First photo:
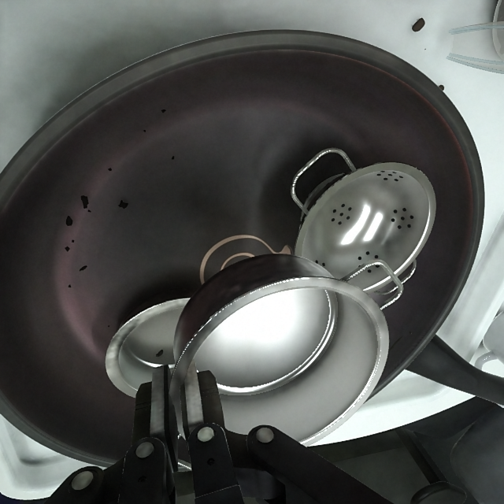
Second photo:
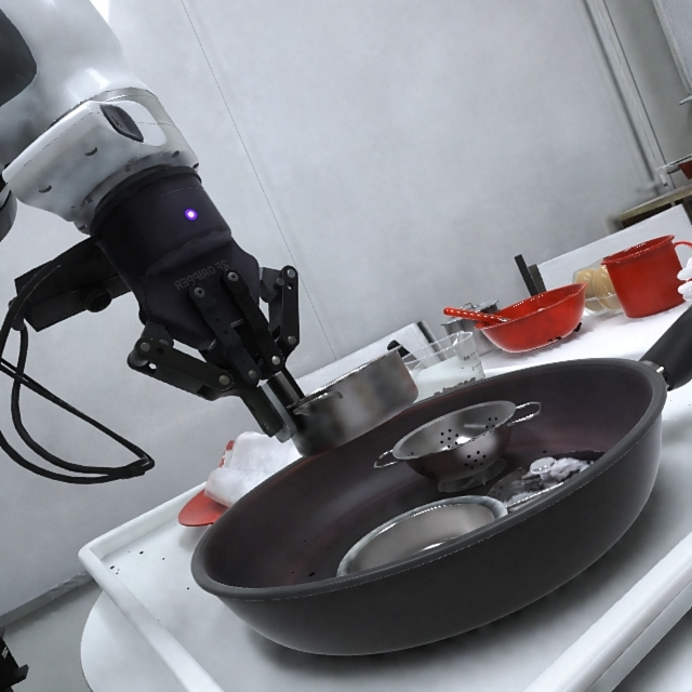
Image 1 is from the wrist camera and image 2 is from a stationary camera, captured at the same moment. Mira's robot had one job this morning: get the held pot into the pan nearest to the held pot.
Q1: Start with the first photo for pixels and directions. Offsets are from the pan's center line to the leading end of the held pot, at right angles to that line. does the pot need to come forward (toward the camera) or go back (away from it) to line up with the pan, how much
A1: back, 28 mm
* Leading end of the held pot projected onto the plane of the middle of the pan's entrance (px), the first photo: [245, 296]
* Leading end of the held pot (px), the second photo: [362, 427]
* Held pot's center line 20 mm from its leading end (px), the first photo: [274, 354]
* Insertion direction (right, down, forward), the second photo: [0.39, 0.92, 0.08]
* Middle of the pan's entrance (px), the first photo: [267, 323]
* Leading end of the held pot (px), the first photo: [260, 328]
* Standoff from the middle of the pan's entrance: 2.6 cm
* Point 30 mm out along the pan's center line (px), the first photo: [285, 360]
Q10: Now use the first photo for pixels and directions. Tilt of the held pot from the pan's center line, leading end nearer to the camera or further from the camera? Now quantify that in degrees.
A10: 7° further
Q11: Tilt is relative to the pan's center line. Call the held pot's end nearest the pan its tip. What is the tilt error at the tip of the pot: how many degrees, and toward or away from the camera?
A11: 7° away from the camera
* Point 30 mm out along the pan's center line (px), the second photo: [396, 411]
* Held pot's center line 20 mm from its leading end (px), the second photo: [348, 401]
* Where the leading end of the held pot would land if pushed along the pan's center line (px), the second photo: [377, 463]
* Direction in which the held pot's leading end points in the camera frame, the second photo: [0.47, 0.88, -0.02]
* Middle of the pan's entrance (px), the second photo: [414, 452]
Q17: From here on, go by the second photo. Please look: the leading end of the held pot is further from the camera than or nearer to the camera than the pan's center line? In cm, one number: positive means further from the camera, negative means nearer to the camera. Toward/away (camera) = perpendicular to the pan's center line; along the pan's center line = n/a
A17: 1.3
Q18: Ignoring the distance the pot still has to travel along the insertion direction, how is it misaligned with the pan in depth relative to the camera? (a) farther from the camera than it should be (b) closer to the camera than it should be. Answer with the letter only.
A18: a
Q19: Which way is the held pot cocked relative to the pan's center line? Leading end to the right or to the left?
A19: Right
